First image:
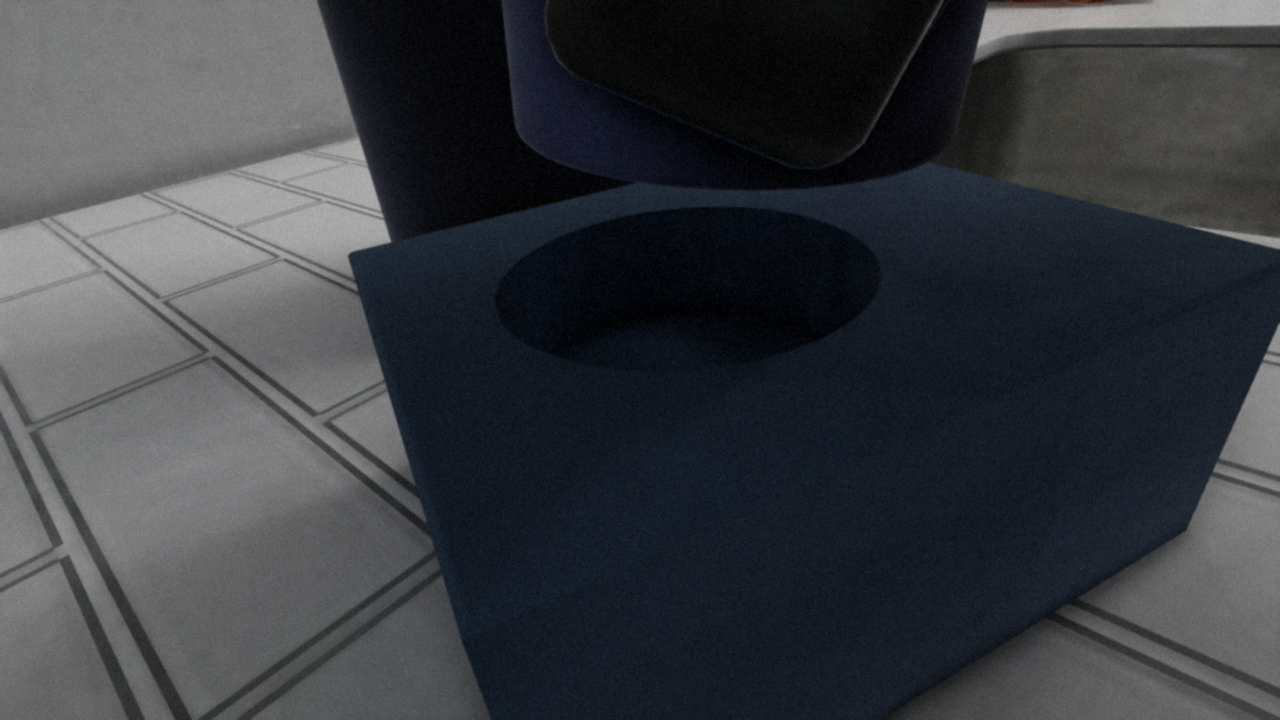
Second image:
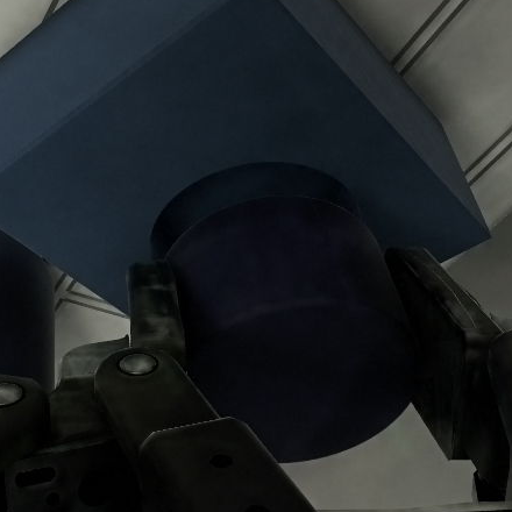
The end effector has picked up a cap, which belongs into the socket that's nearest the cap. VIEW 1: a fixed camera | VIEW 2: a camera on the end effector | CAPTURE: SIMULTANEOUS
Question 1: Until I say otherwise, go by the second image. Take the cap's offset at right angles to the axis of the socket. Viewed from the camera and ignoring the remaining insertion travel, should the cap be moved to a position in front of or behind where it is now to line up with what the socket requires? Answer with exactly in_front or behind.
behind
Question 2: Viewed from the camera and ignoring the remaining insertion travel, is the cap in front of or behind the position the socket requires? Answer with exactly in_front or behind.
in_front
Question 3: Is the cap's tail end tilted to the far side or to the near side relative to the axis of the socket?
Near side
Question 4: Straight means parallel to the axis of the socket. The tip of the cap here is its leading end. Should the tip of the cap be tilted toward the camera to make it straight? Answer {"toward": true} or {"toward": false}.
{"toward": true}
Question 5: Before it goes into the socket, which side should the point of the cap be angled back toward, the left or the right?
It should be angled back toward the right.
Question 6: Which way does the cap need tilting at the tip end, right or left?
Right
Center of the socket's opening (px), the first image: (682, 269)
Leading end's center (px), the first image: (727, 125)
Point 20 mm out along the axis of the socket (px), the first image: (669, 85)
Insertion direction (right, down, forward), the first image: [0.10, 0.85, 0.52]
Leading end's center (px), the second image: (267, 280)
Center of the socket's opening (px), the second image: (254, 240)
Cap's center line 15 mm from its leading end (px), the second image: (281, 338)
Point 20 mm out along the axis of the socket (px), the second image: (269, 316)
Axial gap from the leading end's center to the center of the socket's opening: 15.8 mm
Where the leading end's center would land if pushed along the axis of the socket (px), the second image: (254, 221)
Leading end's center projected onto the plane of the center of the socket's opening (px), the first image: (731, 268)
